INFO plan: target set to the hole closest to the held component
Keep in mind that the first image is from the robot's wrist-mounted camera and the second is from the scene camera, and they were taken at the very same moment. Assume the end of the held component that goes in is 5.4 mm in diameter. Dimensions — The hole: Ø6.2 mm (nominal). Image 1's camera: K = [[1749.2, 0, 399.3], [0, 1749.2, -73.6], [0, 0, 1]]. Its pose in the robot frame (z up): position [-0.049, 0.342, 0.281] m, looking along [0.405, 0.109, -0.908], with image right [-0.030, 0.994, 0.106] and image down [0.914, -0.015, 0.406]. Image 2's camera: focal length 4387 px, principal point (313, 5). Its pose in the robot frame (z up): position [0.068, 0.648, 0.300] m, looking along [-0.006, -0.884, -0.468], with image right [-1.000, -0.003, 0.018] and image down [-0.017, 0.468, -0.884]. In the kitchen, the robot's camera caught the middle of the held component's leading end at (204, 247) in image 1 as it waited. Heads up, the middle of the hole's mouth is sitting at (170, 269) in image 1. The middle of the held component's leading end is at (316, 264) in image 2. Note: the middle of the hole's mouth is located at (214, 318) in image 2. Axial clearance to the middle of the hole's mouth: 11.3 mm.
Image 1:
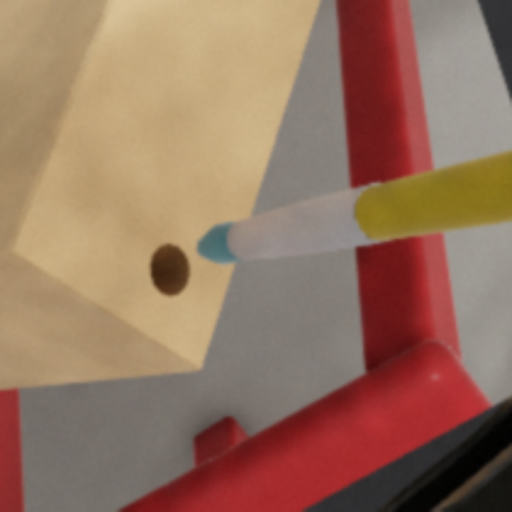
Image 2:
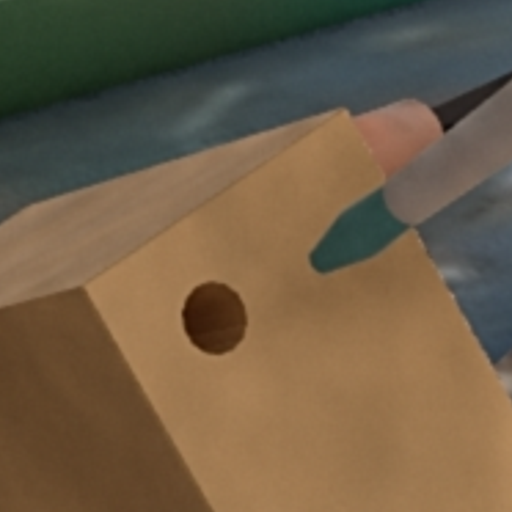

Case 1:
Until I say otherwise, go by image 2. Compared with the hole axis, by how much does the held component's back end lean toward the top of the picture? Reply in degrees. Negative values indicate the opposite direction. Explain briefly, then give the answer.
Leading end at (316, 264)
20 mm back along its center line: (465, 156)
If it were straight, that would be at (443, 231)
The difference has a component of 68.5 px toward the top of the picture
At about 12.8 px/mm, that's 68.5 / 12.8 = 5.4 mm
Its back end leans asin(5.4 / 20) = 16° that way, so its leading end points toward the bottom of the picture
Answer: 16
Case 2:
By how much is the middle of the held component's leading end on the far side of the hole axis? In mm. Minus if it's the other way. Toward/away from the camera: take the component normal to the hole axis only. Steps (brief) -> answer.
Image 2: leading end at (316, 264), hole at (214, 318)
Image 1: leading end at (204, 247), hole at (170, 269)
Let g be the gap along the axis, d the offset away from image 2's camera, and s the offset downward in image 2
s ≈ -2.3 mm
In image 2 it looks 9.1 mm out along the axis: 0.49 g + 0.87 d + 0.01 s = 9.1
In image 1 it looks 4.1 mm out along the axis: 0.66 g - 0.47 d + 0.59 s = 4.1
Solving: g = 11.2 mm, d = 4.2 mm
Answer: 4.2
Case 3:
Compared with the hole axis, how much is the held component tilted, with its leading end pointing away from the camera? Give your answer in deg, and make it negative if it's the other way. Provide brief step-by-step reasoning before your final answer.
Leading end at (316, 264)
20 mm back along its center line: (465, 156)
If it were straight, that would be at (443, 231)
The difference has a component of 48.0 px further from the camera
At about 10.77 px/mm, that's 48.0 / 10.77 = 4.5 mm
Its back end leans asin(4.5 / 20) = 13° that way, so its leading end points nearer to the camera
Answer: -13
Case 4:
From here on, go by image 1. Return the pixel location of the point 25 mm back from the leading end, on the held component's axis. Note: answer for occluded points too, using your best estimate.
(295, 229)
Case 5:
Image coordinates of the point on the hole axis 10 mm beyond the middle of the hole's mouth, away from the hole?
(226, 261)
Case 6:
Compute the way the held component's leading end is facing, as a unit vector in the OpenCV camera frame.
[-0.46, 0.23, 0.86]
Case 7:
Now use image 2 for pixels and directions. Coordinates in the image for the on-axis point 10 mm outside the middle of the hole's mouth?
(272, 304)
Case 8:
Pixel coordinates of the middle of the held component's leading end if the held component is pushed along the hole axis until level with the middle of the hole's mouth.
(250, 281)
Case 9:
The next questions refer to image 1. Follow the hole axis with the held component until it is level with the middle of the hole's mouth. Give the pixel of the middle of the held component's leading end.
(139, 258)
